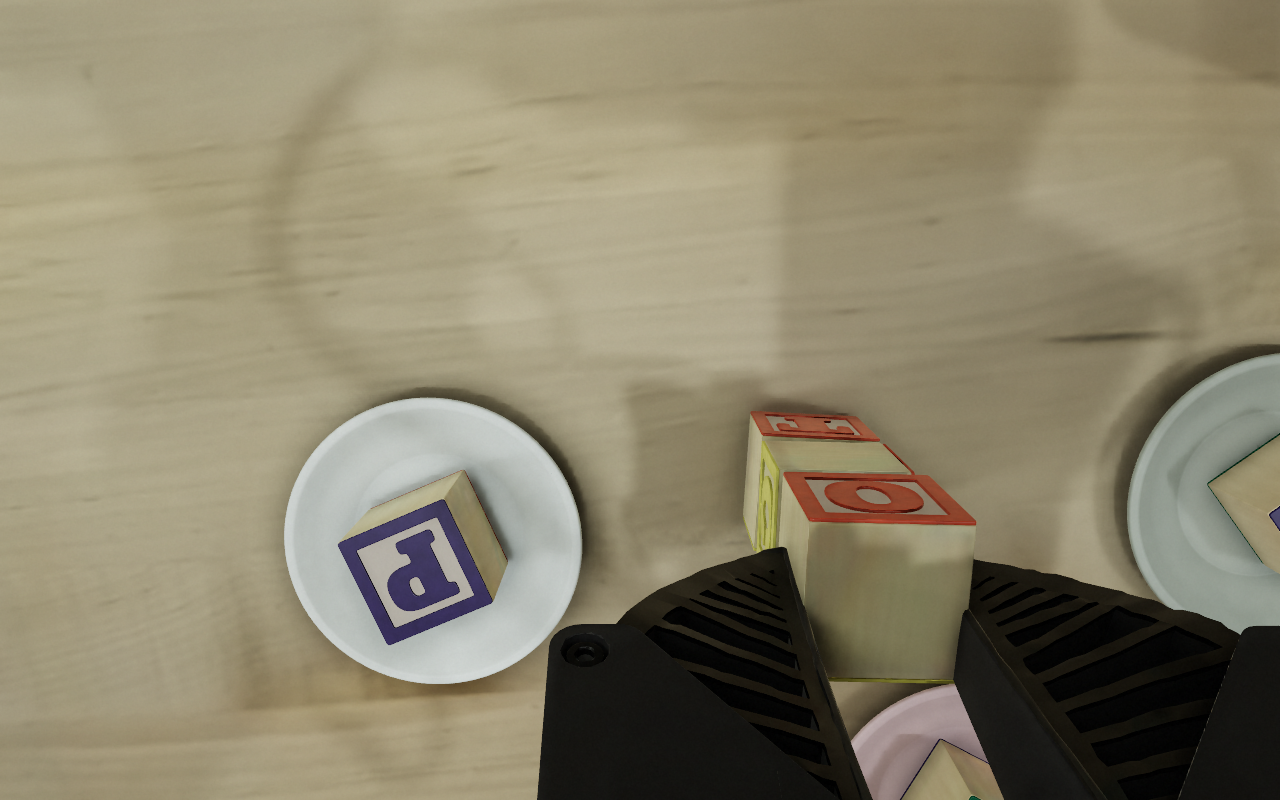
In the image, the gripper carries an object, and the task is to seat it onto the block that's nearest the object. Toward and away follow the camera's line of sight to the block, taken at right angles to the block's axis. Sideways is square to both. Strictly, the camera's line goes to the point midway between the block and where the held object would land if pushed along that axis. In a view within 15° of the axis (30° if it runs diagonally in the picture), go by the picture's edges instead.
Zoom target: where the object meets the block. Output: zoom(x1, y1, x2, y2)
zoom(660, 380, 1000, 720)
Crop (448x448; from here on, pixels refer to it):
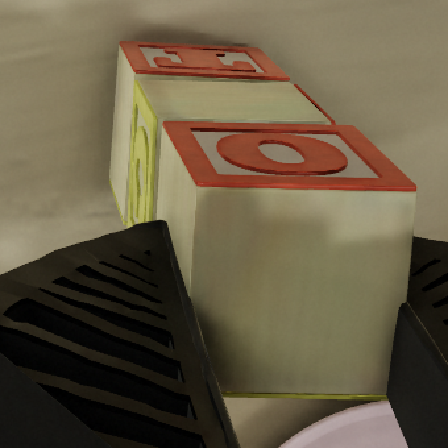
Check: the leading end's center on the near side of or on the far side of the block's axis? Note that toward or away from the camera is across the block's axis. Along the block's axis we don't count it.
Near side
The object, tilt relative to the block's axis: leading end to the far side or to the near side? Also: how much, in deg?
Near side, 2 degrees
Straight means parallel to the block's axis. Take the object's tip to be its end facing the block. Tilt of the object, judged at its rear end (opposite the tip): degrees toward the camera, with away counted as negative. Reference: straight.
-2°
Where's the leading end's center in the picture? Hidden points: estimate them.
(250, 217)
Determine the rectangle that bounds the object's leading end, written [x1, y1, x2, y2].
[150, 120, 354, 312]
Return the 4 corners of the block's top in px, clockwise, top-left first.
(155, 117), (336, 122), (323, 287), (147, 282)
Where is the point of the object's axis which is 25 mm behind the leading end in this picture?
(291, 281)
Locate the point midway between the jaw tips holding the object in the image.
(269, 228)
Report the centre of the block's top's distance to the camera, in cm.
23.5 cm
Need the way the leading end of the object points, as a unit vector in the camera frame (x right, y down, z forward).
[-0.02, -0.21, 0.98]
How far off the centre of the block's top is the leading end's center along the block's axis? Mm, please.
19.1 mm
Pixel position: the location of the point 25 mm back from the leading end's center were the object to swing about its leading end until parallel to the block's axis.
(287, 276)
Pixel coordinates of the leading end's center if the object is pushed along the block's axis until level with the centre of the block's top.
(228, 181)
